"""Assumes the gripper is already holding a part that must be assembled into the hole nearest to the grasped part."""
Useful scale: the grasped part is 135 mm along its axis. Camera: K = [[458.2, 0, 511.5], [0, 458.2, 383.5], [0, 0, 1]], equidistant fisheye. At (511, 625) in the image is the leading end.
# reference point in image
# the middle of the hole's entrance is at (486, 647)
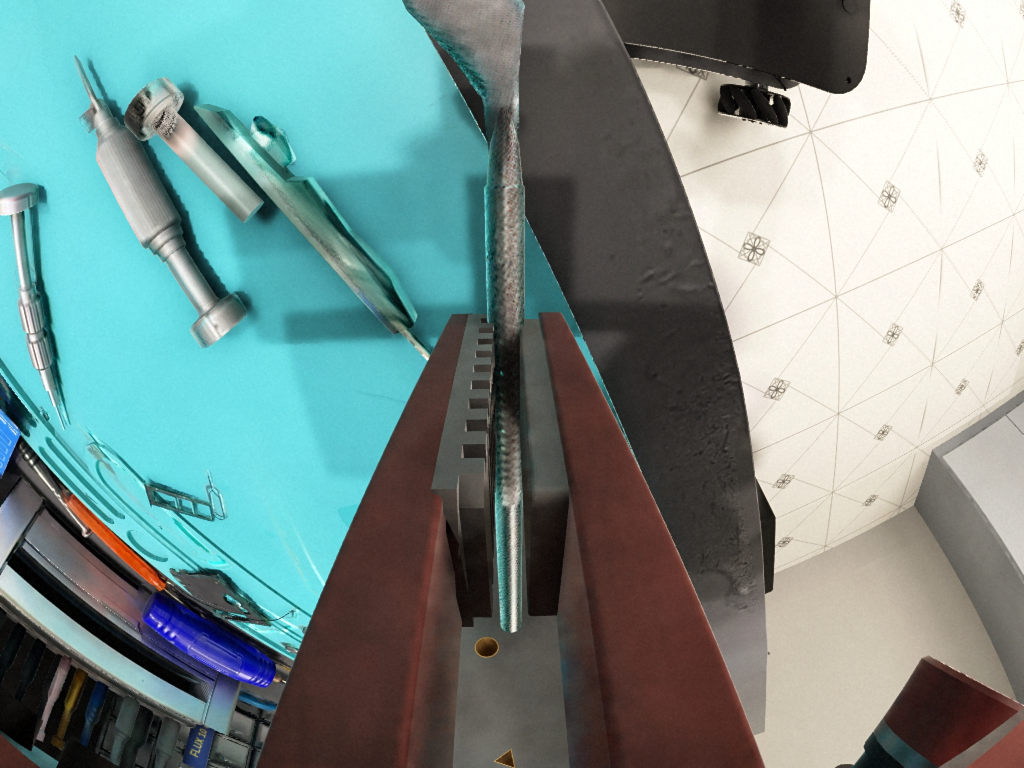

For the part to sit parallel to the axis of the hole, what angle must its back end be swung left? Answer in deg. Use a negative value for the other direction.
+1
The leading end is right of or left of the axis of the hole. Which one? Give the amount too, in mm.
Right, 7.1 mm
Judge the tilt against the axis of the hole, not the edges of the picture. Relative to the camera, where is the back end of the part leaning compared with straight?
Away from the camera
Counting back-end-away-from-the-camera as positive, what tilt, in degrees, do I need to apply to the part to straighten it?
-7 degrees
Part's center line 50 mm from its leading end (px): (508, 479)
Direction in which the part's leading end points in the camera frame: [0.01, 0.88, 0.47]
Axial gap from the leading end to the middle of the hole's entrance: 15.3 mm
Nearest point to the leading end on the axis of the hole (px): (483, 625)
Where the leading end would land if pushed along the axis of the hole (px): (512, 646)
